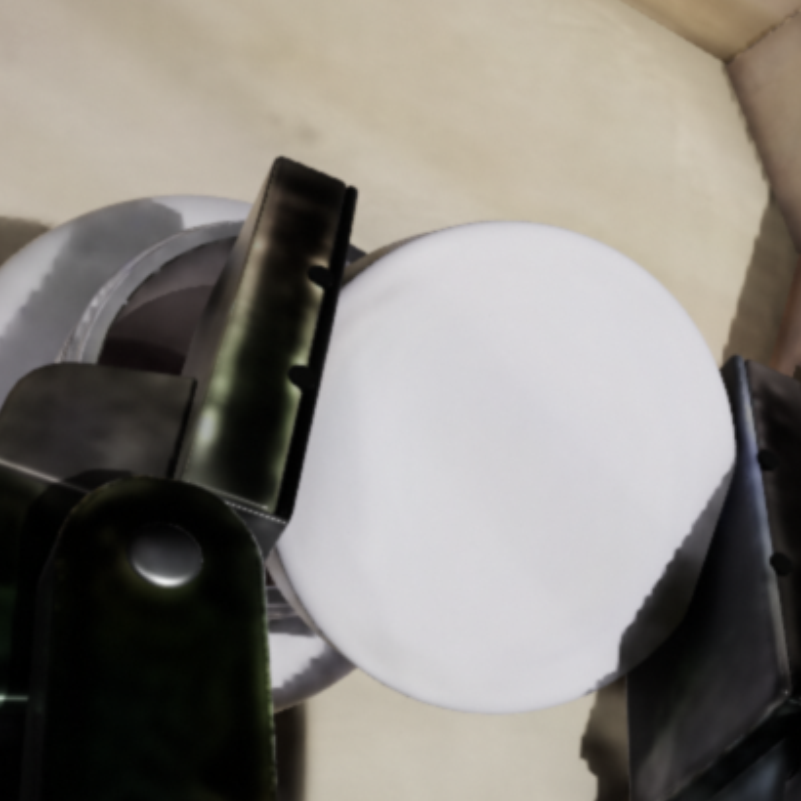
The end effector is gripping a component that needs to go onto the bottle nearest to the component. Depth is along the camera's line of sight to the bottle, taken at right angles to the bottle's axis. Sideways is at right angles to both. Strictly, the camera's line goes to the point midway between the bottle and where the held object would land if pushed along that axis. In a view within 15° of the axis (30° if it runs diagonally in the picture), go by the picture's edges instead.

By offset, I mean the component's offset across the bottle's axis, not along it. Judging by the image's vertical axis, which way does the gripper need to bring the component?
Up

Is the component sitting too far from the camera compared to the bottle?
Yes

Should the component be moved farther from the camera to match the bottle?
No

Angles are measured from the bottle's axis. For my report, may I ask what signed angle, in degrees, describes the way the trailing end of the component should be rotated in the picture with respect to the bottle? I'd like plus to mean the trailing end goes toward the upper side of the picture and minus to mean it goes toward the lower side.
+7°

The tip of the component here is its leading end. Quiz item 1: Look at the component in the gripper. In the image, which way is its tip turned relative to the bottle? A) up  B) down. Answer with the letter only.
A

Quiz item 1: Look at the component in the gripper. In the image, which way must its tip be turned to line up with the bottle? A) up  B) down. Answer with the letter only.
B

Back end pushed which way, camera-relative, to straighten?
Away from the camera.

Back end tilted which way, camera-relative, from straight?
Toward the camera.

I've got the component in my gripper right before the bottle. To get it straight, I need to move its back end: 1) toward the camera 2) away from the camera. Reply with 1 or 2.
2
